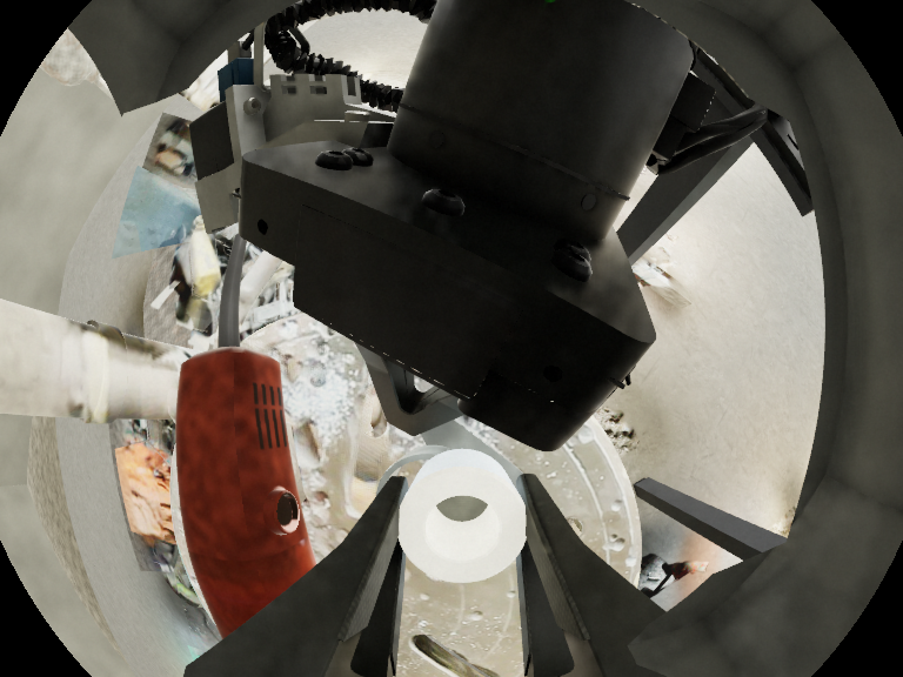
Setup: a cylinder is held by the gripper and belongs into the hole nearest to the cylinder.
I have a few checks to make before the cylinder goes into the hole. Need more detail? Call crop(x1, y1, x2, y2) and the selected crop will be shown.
crop(310, 310, 610, 610)
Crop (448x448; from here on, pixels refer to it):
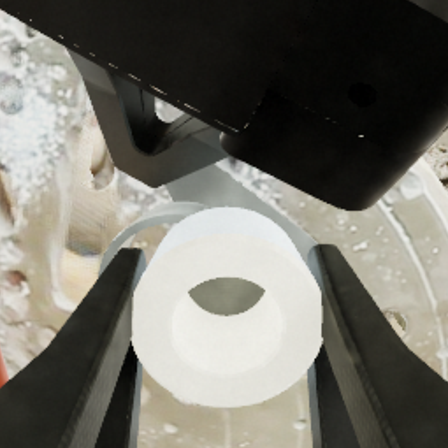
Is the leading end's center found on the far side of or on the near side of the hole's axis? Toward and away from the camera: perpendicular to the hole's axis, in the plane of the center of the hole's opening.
near side
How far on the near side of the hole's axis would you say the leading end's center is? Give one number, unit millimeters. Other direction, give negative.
8
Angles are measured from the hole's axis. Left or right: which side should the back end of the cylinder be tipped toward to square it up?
Left
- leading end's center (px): (226,277)
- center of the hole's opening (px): (176,292)
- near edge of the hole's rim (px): (198,227)
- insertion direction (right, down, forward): [0.08, 0.17, 0.98]
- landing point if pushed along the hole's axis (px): (226,275)
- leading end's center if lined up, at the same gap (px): (175,294)
